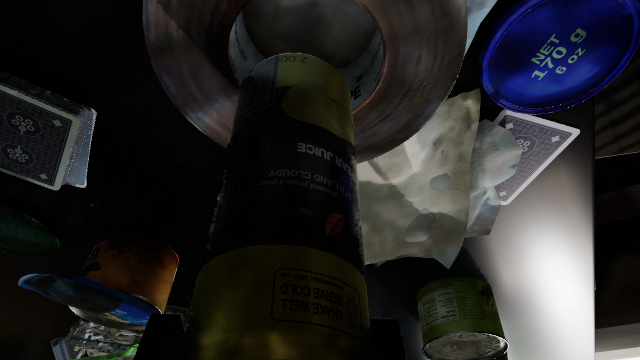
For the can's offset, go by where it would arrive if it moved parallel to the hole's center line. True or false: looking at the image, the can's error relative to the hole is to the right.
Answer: False
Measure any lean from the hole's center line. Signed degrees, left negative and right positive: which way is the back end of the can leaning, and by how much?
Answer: +1.7°
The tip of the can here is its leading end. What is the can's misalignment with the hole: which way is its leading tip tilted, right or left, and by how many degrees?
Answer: Left, 1.7 degrees
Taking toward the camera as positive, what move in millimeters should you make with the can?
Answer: 16.6 mm
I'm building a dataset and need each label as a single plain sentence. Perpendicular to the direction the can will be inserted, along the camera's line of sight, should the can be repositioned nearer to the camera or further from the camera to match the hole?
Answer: It should be repositioned nearer to the camera.
